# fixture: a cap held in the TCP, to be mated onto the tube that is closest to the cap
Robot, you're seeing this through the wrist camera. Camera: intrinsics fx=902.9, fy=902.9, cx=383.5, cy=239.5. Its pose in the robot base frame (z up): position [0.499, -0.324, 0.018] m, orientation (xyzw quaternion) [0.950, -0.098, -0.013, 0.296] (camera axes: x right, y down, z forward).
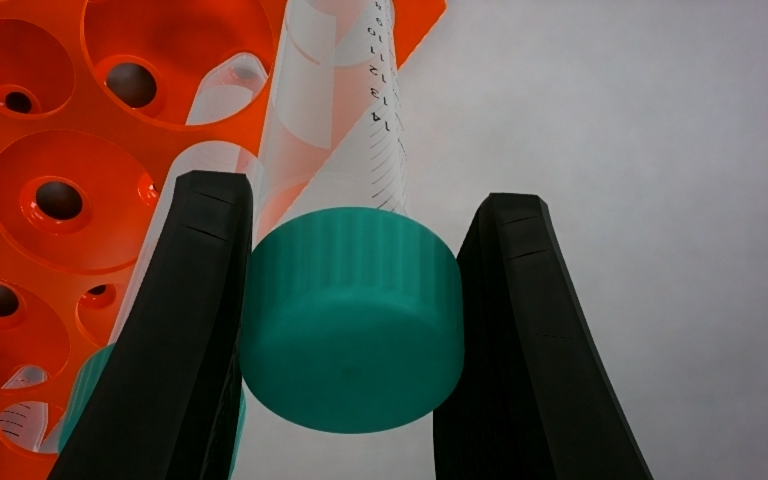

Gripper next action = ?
Tilt the cap's tail end 8 degrees towards the camera, pivoting on its leading end. Move the cap 2 mm left and 3 mm towards the camera. Then slide it straight on.

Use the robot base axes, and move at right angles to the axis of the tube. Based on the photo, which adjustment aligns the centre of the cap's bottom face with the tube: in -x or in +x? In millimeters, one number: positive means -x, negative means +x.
2

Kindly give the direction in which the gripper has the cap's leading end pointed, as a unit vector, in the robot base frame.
[0.04, 0.14, -0.99]

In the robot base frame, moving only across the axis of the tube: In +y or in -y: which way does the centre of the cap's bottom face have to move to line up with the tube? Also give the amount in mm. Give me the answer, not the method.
3 mm +y
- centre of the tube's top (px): (329,245)
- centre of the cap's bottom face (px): (352,287)
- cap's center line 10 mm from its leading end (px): (352,367)
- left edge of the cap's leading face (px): (243,285)
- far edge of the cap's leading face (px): (351,357)
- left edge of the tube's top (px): (242,244)
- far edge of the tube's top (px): (329,312)
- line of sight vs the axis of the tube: 35 degrees
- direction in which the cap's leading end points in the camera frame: [-0.02, -0.68, 0.73]
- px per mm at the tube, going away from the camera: 8.3
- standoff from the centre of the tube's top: 3 mm
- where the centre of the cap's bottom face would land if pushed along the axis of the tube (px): (352,269)
